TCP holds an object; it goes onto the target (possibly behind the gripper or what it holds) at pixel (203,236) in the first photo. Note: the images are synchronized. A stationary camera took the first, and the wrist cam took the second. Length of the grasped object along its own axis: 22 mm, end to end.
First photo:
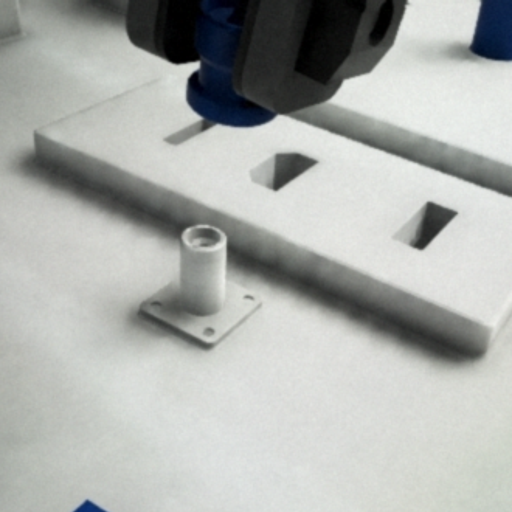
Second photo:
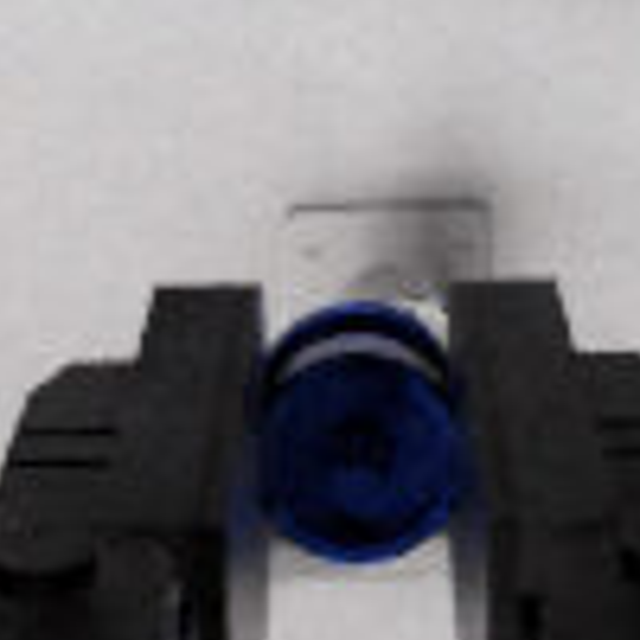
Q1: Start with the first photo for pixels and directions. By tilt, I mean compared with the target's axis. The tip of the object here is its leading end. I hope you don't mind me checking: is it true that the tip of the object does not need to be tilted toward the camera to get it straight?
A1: No

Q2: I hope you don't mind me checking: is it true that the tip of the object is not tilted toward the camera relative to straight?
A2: Yes

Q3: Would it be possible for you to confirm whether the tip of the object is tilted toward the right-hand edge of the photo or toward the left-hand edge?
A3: It is tilted toward the left-hand edge.

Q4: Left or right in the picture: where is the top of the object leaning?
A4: Right

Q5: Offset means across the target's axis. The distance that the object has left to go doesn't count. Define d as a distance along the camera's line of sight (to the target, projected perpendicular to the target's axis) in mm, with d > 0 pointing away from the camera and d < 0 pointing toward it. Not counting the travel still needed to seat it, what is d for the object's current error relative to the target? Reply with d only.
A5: -6

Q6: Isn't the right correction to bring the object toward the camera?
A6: No

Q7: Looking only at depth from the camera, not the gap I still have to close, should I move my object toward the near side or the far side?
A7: Toward the far side.

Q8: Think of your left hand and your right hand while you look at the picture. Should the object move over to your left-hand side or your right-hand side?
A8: It should move over to the left-hand side.

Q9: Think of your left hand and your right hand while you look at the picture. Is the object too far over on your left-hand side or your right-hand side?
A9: It's too far over on the right-hand side.

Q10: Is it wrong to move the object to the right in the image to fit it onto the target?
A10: Yes
